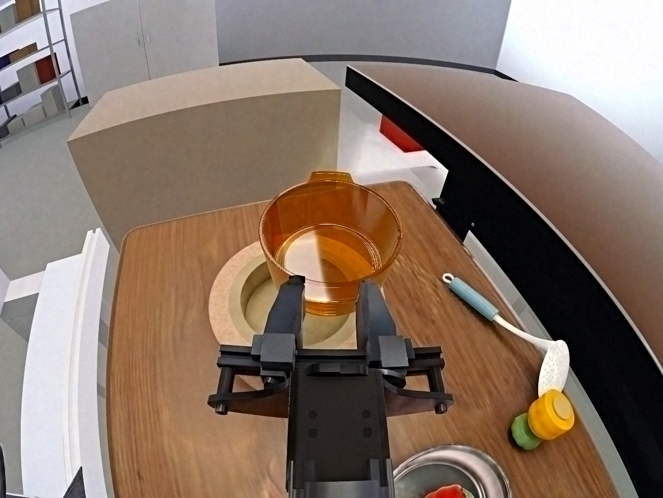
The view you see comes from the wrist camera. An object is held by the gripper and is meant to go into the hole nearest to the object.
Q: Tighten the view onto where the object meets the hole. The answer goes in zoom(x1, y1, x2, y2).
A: zoom(140, 180, 420, 460)
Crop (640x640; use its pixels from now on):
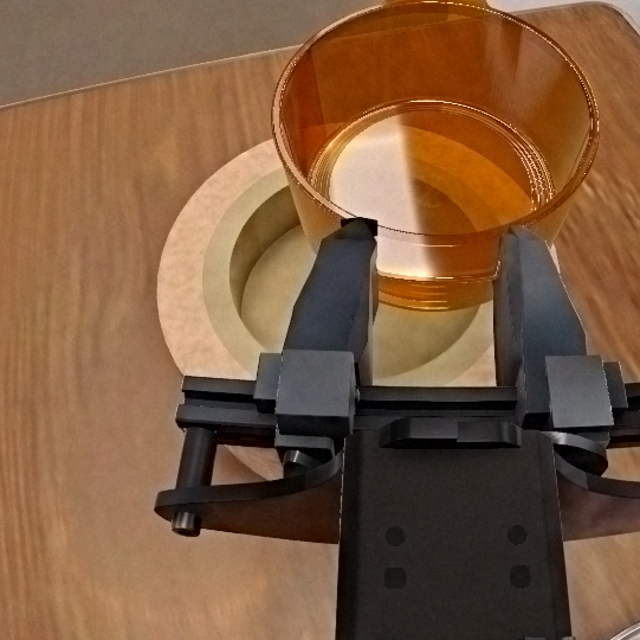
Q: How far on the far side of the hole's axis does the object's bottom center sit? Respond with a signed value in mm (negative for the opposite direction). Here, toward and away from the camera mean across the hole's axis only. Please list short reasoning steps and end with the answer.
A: Bottom at (430, 194), hole at (357, 263)
Gap along the axis ≈ 27.1 mm
Pushed straight in, it lands at (426, 248)
Its miss has a component of 15.9 px farther from the camera
Scale that way ≈ 2.52 px/mm
Offset = 15.9 / 2.52 = 6.3 mm
Final answer: 6.3
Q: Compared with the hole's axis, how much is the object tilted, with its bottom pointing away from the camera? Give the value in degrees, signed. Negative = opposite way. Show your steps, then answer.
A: Bottom at (430, 194)
30 mm back along its center line: (434, 128)
If it were straight, that would be at (436, 121)
The difference has a component of 6.6 px closer to the camera
At about 2.63 px/mm, that's 6.6 / 2.63 = 2.5 mm
Its rear end leans asin(2.5 / 30) = 5° that way, so its bottom points farther from the camera
Final answer: 5
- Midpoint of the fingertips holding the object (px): (435, 251)
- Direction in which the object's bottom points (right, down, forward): [-0.05, 0.62, 0.78]
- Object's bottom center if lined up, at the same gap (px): (354, 209)
